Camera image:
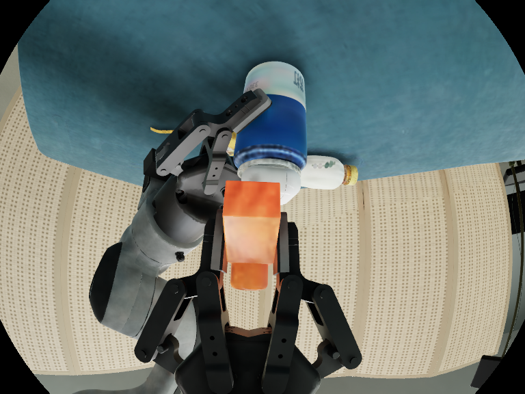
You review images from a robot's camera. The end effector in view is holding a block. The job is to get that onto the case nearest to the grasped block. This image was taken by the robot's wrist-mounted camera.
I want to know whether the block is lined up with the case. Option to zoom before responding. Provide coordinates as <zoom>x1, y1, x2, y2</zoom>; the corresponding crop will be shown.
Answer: <zoom>130, 120, 360, 350</zoom>
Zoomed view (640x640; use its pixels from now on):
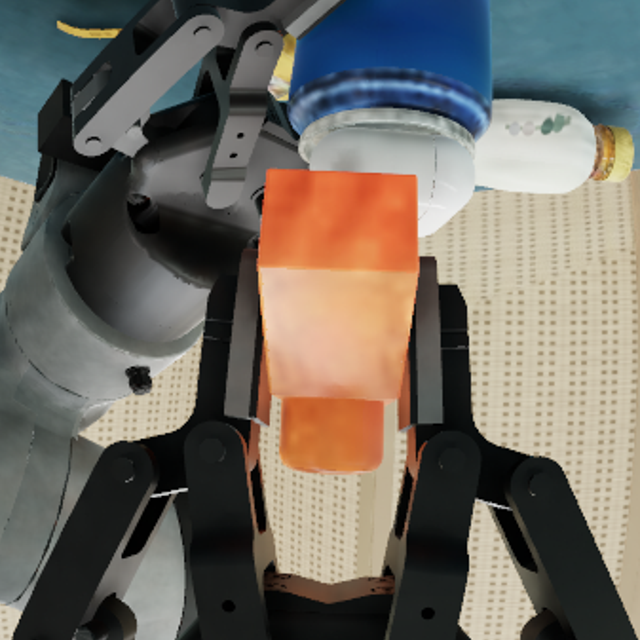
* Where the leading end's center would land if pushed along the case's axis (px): (342, 198)
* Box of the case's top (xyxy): [323, 200, 460, 240]

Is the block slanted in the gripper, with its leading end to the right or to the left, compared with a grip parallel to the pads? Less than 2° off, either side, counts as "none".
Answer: none

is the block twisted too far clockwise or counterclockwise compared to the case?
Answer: counterclockwise

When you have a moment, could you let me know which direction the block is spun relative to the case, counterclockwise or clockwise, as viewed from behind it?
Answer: Counterclockwise
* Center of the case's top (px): (384, 223)

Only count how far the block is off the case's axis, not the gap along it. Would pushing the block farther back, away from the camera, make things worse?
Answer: No

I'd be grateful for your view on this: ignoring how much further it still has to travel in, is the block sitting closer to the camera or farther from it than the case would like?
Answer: closer
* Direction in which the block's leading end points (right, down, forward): [0.02, -0.92, 0.38]

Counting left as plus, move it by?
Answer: -11.5 mm

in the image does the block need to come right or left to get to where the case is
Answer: right
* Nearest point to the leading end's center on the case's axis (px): (383, 247)
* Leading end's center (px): (340, 227)

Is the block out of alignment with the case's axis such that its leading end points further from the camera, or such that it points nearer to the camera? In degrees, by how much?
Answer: Further, 8°

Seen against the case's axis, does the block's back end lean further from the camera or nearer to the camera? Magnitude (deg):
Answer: Nearer, 8°
